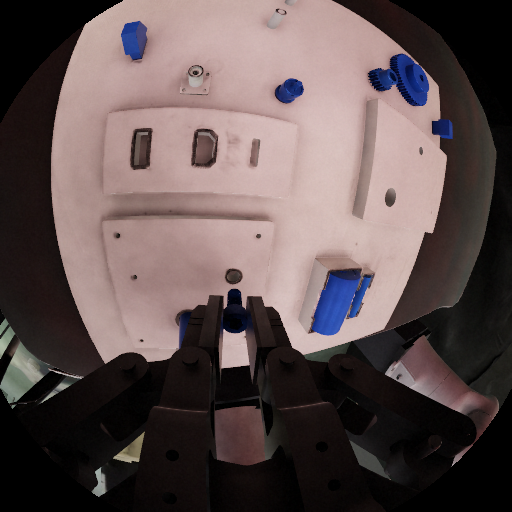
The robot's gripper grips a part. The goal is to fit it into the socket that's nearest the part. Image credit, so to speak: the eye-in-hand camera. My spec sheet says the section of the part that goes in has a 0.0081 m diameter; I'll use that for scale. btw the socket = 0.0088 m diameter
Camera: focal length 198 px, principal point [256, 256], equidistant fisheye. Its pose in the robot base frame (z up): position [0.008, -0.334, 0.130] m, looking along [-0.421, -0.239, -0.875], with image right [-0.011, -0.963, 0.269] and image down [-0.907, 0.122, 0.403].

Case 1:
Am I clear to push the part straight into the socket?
Not yet. Swing the part's back end 8° right and 7° away from the camera, pivoting on its leading end. Shift the part 3.0 mm right and 0.7 mm away from the camera. Then slide it straight in.
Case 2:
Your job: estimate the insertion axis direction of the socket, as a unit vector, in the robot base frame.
[0.00, 0.00, -1.00]
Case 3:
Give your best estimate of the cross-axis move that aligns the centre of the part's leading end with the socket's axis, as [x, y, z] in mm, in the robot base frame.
[-0.1, -3.0, 0.0]
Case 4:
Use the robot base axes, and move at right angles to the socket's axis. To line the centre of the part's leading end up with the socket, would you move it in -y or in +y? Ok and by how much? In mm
-y, 3.0 mm
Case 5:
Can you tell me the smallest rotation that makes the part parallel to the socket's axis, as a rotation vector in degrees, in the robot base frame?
[9, -5, 0]
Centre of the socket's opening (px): [233, 276]
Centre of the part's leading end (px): [234, 294]
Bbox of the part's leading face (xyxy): [227, 288, 241, 299]
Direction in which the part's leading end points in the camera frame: [-0.11, -0.34, 0.93]
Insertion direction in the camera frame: [-0.27, -0.40, 0.88]
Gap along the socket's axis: 20.3 mm
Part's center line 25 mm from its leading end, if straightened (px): [243, 322]
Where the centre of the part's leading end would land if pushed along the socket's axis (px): [229, 277]
